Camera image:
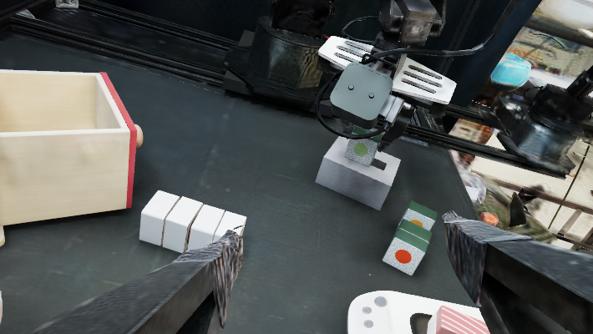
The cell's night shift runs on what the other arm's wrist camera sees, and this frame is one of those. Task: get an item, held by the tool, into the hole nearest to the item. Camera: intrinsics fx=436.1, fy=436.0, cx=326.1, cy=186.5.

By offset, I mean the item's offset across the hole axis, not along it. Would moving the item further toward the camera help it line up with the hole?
No
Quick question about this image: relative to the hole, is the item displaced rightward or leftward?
It's displaced leftward.
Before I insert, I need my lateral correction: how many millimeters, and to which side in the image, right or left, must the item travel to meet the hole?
18.6 mm, right
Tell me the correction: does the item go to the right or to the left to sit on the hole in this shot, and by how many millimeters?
To the right, 18.6 millimeters
